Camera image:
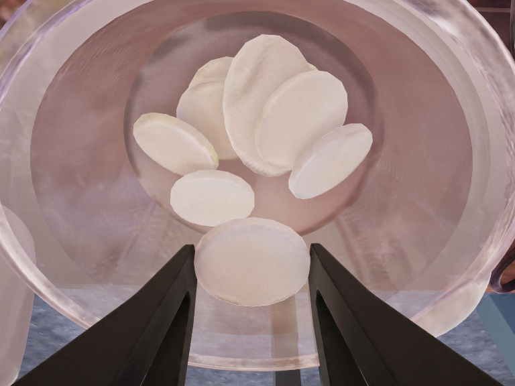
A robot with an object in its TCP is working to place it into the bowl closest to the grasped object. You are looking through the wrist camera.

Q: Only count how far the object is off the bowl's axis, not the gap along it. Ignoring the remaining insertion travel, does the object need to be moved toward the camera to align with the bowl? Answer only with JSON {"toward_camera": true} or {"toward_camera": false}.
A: {"toward_camera": true}

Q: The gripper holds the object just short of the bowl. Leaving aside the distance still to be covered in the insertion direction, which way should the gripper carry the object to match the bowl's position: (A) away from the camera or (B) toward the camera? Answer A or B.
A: B

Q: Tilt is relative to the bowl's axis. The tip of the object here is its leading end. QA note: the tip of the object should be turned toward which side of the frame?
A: Right

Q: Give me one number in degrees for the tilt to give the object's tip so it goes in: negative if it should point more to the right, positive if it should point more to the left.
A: -3°

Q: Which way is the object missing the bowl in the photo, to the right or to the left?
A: It's missing it to the right.

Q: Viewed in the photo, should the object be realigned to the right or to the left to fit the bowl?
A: Left

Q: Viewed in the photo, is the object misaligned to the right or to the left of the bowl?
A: Right
